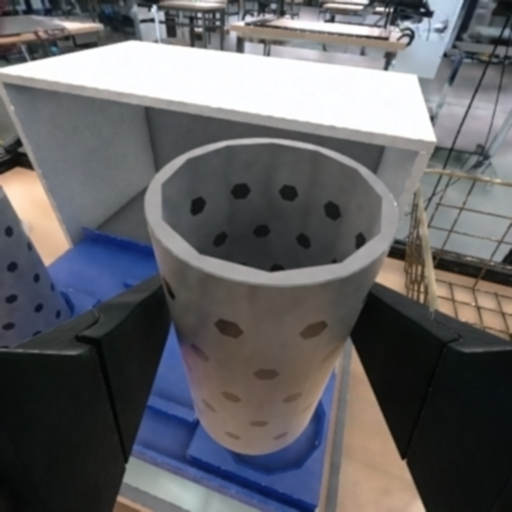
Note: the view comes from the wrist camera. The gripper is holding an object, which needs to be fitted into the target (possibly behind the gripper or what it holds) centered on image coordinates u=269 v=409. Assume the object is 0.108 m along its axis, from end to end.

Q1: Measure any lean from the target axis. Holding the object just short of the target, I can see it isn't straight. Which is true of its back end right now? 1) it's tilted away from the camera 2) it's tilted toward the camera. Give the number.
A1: 2
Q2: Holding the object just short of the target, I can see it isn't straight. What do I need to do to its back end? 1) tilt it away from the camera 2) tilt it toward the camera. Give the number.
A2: 1
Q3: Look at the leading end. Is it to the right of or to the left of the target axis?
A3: left
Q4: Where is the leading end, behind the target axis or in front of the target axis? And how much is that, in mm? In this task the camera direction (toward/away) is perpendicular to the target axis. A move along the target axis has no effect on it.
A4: in front, 9.9 mm
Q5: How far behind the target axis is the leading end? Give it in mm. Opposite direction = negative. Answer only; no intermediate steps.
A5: -9.9
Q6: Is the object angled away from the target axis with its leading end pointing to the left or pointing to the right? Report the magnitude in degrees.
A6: 0 degrees
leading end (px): (254, 384)
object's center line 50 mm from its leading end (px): (259, 327)
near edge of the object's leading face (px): (242, 453)
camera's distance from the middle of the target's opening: 20.9 cm
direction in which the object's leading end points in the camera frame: [-0.04, 0.71, 0.70]
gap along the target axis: 47.3 mm
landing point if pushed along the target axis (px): (250, 423)
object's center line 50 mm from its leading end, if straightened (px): (260, 321)
